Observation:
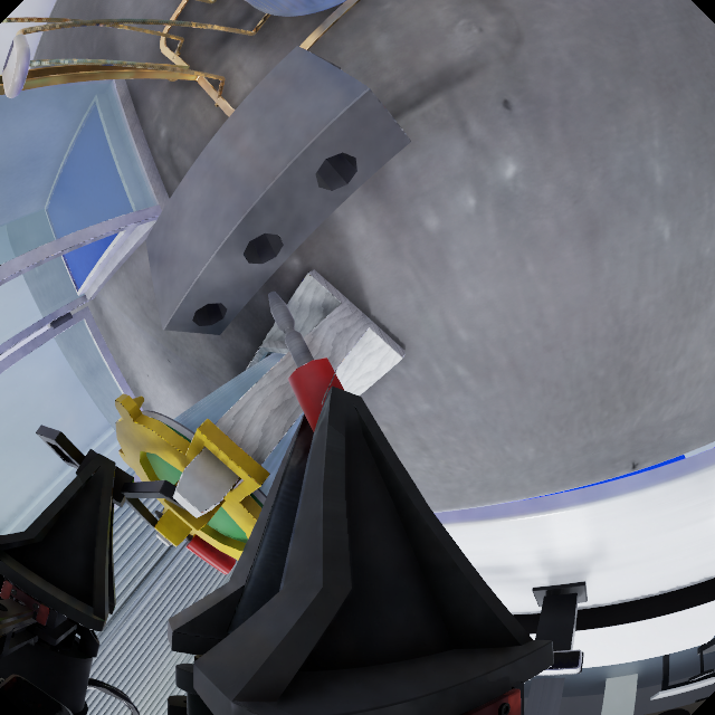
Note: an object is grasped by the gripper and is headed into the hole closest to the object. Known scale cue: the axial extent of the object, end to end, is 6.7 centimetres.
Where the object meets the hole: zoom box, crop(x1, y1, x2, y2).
crop(130, 120, 410, 400)
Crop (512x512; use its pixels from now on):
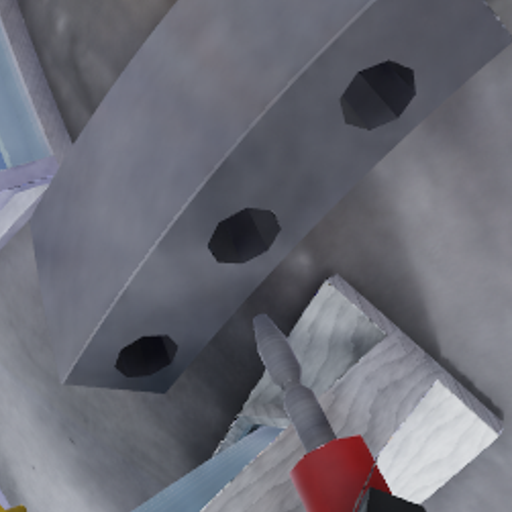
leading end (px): [259, 317]
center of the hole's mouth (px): [244, 236]
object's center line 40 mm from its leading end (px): [347, 496]
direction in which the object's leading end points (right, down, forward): [-0.47, -0.83, 0.29]
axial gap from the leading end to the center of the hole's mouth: 18 mm
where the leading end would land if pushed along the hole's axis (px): [229, 253]
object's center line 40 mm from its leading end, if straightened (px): [347, 495]
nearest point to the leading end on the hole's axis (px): [276, 300]
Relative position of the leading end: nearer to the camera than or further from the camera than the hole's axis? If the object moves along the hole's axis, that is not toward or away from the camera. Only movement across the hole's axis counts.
further
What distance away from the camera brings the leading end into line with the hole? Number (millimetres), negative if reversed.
-3
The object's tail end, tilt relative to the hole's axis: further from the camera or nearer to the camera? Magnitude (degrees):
further, 1 degree
